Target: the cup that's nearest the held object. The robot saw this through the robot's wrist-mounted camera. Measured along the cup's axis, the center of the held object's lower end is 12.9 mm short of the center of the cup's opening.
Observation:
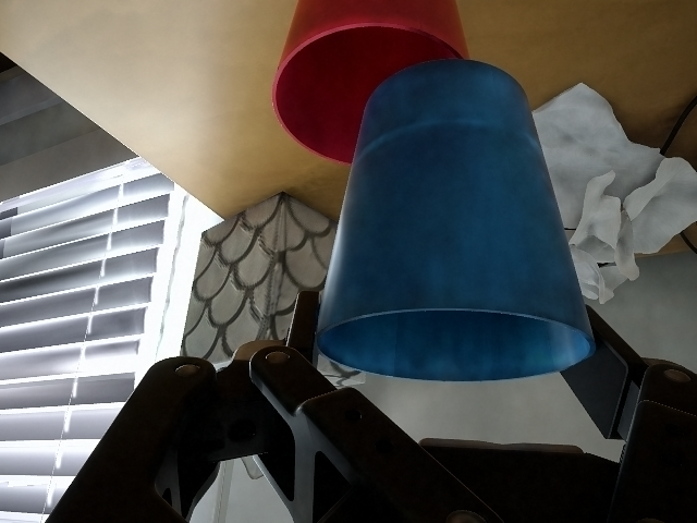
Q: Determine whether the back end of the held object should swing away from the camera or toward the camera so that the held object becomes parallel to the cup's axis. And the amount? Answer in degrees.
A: 1° toward
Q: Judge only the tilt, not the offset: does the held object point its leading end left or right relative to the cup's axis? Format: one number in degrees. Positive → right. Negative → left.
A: 1
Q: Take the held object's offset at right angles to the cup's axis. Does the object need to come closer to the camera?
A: No.
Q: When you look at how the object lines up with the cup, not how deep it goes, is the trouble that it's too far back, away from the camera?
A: No
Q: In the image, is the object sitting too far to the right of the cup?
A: Yes
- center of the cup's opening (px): (373, 107)
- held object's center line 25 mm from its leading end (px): (444, 179)
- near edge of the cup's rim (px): (366, 26)
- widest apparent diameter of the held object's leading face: 167 px
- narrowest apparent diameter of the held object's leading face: 108 px
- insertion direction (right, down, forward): [0.04, -0.90, 0.42]
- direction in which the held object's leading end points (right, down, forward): [0.06, -0.91, 0.41]
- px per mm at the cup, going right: 2.6
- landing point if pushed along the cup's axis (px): (442, 91)
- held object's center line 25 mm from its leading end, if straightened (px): (446, 179)
